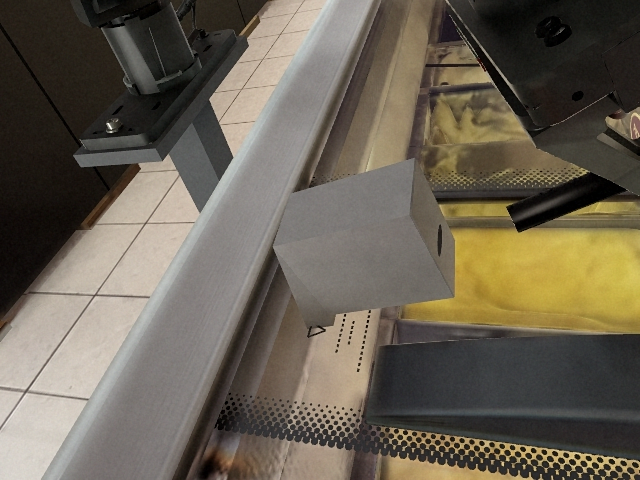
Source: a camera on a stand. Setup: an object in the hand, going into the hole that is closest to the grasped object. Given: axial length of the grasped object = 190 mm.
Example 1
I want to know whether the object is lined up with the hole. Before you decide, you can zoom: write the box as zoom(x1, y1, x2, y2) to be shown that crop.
zoom(360, 80, 640, 360)
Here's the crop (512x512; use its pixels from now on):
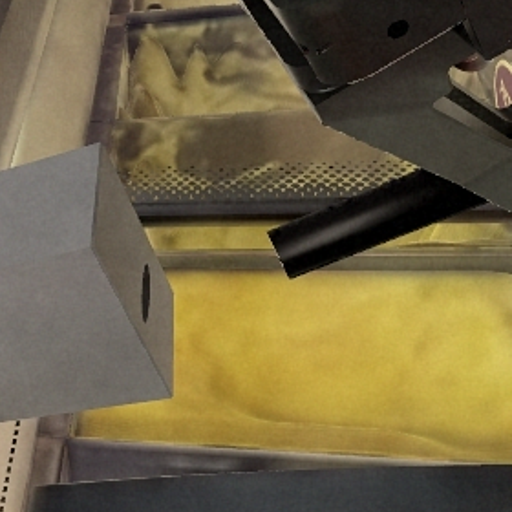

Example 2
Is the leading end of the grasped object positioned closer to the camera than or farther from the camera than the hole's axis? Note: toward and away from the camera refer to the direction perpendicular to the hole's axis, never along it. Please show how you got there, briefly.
Leading end at (277, 254), hole at (145, 292)
Gap along the axis ≈ 29.1 mm
Pushed straight in, it lands at (146, 281)
Its miss has a component of 2.8 px farther from the camera
Scale that way ≈ 1.1 px/mm
Offset = 2.8 / 1.1 = 2.5 mm
Final answer: Farther

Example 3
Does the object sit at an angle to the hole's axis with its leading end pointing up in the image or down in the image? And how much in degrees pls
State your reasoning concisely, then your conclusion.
Leading end at (277, 254)
30 mm back along its center line: (422, 197)
If it were straight, that would be at (434, 222)
The difference has a component of 27.8 px up in the image
At about 4.92 px/mm, that's 27.8 / 4.92 = 5.7 mm
Its back end leans asin(5.7 / 30) = 11° that way, so its leading end points down in the image
Final answer: 11° down

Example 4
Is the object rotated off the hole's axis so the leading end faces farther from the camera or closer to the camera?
Closer

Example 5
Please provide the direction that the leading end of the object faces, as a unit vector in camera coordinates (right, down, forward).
[-0.87, 0.38, 0.32]
